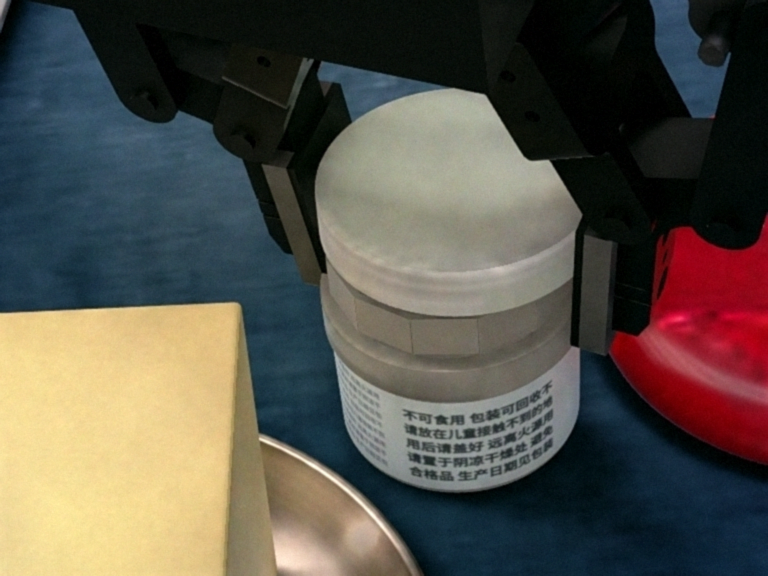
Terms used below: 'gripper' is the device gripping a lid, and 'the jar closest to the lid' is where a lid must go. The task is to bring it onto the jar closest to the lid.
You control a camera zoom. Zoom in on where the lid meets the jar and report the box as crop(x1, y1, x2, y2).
crop(290, 40, 760, 510)
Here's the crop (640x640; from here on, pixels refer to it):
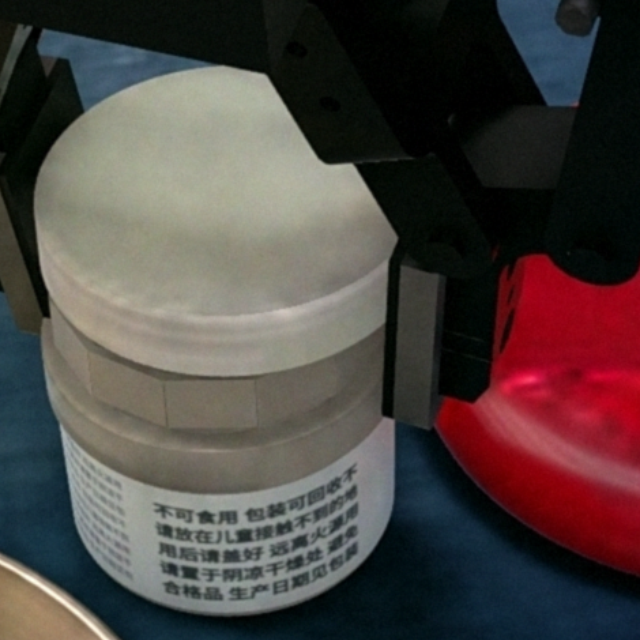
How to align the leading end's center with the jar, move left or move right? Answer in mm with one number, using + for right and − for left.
-2.4
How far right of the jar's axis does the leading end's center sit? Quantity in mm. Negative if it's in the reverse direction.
2.4
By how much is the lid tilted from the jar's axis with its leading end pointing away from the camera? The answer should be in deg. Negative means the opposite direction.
0
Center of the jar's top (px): (216, 265)
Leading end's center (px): (232, 244)
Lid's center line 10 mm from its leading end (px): (229, 187)
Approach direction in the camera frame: [0.08, 0.72, 0.69]
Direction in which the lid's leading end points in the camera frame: [0.06, 0.73, 0.68]
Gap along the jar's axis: 3.0 mm
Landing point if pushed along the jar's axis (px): (233, 260)
